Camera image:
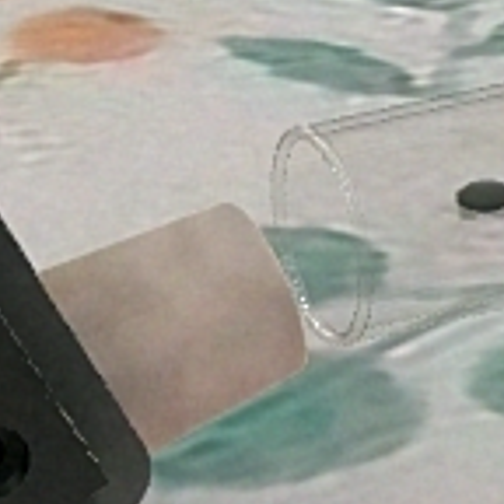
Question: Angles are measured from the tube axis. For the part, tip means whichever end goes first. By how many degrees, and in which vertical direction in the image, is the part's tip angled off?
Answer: 12° up

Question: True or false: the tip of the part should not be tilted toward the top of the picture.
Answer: True

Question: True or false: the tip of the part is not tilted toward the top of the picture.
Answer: False

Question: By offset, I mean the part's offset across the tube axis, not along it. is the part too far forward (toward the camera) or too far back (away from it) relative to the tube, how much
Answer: too far forward, 5.5 mm

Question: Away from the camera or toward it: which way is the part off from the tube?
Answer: toward

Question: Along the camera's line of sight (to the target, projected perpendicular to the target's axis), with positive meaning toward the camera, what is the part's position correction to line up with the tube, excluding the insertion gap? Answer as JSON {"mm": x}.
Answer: {"mm": -5.5}

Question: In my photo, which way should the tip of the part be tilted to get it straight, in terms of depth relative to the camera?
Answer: Away from the camera

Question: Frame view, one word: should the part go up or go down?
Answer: up

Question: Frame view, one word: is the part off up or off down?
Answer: down

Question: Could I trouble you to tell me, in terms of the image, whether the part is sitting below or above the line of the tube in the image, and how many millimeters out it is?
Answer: Below, 3.0 mm
